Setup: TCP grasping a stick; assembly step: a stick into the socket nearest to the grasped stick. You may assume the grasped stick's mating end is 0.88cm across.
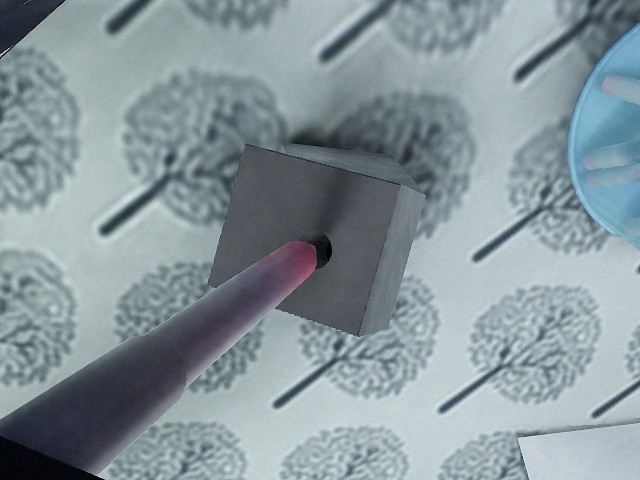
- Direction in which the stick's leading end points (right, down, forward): [0.19, -0.14, 0.97]
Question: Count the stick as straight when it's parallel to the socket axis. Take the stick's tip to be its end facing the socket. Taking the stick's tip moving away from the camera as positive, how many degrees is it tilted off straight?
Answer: 9°
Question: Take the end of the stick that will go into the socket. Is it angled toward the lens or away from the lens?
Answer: Away from the lens
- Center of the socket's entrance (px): (313, 250)
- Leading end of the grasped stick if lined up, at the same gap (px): (312, 250)
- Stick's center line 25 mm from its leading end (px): (288, 267)
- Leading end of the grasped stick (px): (312, 248)
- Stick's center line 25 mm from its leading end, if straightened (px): (271, 245)
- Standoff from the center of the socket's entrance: 1 mm
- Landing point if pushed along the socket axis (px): (312, 248)
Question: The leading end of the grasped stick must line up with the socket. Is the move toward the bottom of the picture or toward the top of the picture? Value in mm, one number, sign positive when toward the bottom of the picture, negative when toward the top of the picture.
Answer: 0
